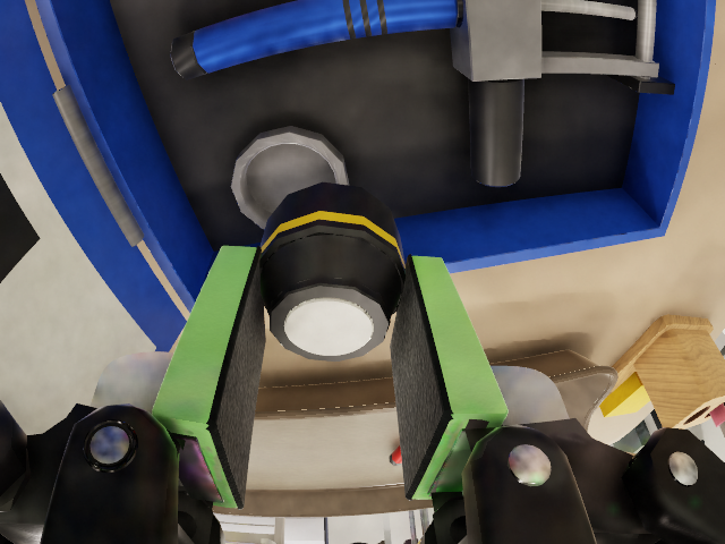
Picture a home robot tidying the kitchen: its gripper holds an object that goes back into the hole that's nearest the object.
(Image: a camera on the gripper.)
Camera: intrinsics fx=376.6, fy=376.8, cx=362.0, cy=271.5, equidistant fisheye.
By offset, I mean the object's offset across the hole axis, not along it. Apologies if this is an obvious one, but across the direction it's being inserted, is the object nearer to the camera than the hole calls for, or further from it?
nearer
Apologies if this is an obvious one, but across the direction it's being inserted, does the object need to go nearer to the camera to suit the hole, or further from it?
further
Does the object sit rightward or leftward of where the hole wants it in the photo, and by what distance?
Rightward, 12.6 mm
